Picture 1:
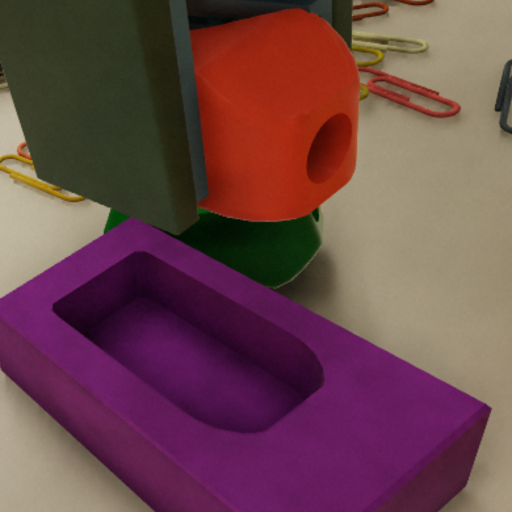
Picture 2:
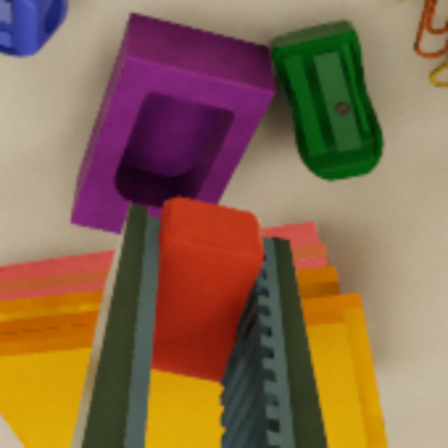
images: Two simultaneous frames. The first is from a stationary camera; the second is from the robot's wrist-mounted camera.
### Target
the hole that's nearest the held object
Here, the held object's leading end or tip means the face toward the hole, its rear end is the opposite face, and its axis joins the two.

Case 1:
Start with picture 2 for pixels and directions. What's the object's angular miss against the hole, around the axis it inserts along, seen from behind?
3 degrees counterclockwise

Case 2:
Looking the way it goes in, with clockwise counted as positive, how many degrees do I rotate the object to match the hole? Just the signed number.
+3

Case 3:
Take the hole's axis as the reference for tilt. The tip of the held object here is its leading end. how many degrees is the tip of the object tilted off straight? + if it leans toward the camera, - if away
-3°

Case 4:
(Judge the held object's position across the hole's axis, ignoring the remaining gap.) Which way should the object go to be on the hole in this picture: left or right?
left
